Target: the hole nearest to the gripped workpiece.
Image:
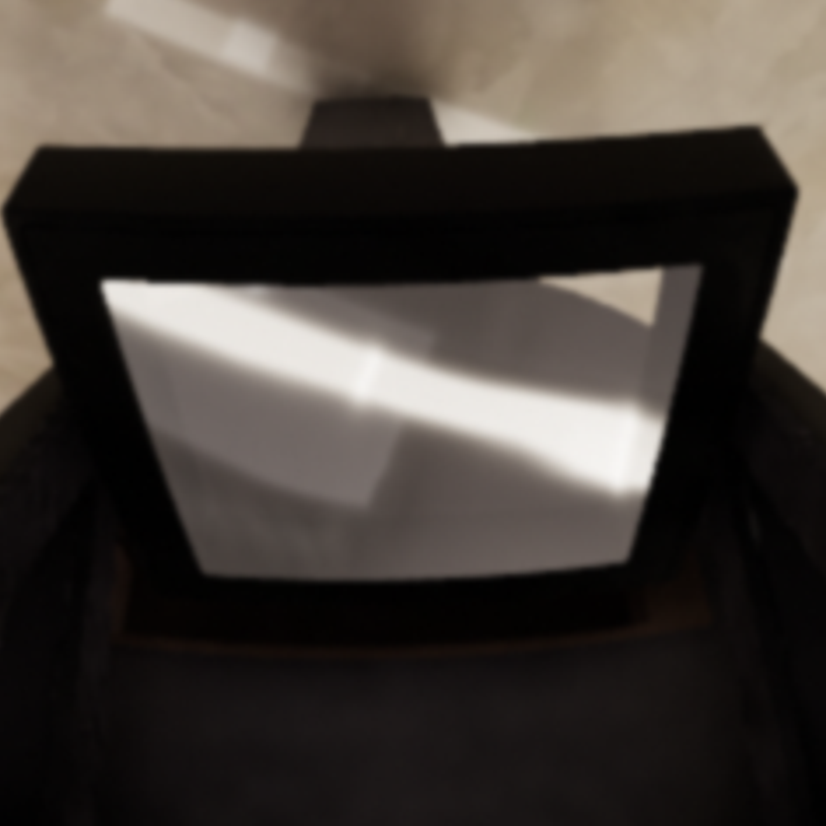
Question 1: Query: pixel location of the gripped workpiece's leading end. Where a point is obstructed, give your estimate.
[415, 574]
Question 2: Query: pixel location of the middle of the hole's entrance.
[368, 595]
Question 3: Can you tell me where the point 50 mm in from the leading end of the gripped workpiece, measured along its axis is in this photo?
[404, 336]
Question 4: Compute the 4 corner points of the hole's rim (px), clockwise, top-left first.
[113, 534], [630, 526], [650, 623], [95, 629]
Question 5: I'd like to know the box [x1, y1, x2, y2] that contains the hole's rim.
[95, 526, 650, 629]
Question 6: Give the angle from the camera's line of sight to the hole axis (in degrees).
22°
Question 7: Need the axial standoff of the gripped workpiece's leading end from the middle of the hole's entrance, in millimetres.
3.1 mm
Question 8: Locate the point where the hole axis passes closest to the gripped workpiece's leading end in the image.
[367, 587]
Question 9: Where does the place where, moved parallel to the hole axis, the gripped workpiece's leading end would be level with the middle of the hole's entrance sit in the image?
[416, 582]
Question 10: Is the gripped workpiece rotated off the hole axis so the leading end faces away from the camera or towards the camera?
towards
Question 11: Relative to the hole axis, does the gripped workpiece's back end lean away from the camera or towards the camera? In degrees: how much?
away, 5°
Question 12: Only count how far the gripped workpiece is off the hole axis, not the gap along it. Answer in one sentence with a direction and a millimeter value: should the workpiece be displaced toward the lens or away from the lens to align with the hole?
It should be displaced 1.3 mm toward the lens.
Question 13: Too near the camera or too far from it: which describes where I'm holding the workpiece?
Too far from it.
